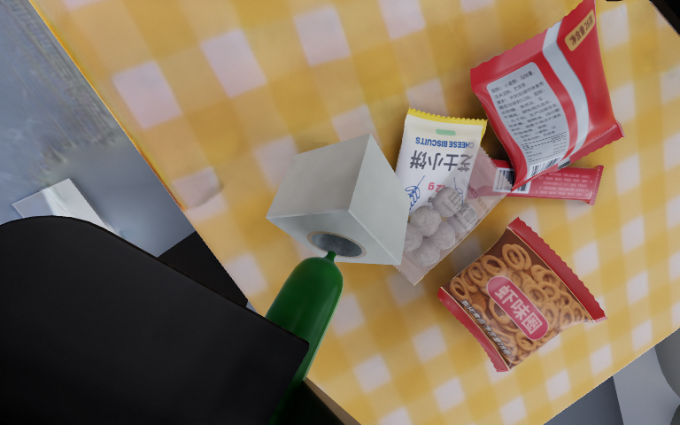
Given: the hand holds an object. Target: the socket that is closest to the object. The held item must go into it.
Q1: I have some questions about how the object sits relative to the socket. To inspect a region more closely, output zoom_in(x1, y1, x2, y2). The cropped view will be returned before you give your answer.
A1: zoom_in(230, 210, 410, 390)
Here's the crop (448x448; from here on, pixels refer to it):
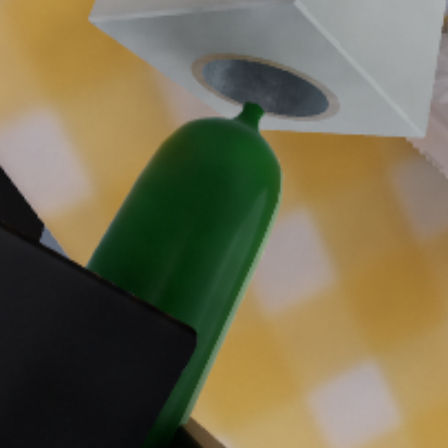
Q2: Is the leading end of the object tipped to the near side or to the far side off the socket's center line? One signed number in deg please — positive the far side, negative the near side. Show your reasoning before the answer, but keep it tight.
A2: If it were straight, the object would be seen about 71° from end-on
It's seen about 71° from end-on
Its tail end leans 71 - 71 = 0°
Final answer: 0
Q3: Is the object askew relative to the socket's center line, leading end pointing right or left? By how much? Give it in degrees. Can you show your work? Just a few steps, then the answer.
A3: Leading end at [257, 103]
30 mm back along its center line: [163, 285]
If it were straight, that would be at [199, 301]
The difference has a component of 38.7 px left
At about 7.17 px/mm, that's 38.7 / 7.17 = 5.4 mm
Its tail end leans asin(5.4 / 30) = 10° that way, so its leading end points right
Final answer: Right, 10 degrees
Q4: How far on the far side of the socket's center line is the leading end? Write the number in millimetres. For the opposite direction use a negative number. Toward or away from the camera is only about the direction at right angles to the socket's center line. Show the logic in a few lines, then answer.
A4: Leading end at [257, 103], socket at [264, 90]
Gap along the axis ≈ 3.9 mm
Pushed straight in, it lands at [263, 81]
Its miss has a component of 8.0 px to the near side
Scale that way ≈ 2.11 px/mm
Offset = 8.0 / 2.11 = 3.8 mm
Final answer: -3.8
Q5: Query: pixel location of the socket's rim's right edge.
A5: [327, 108]
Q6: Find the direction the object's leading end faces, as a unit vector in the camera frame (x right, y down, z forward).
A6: [0.42, -0.78, 0.47]
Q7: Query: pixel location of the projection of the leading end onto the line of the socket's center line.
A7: [258, 111]
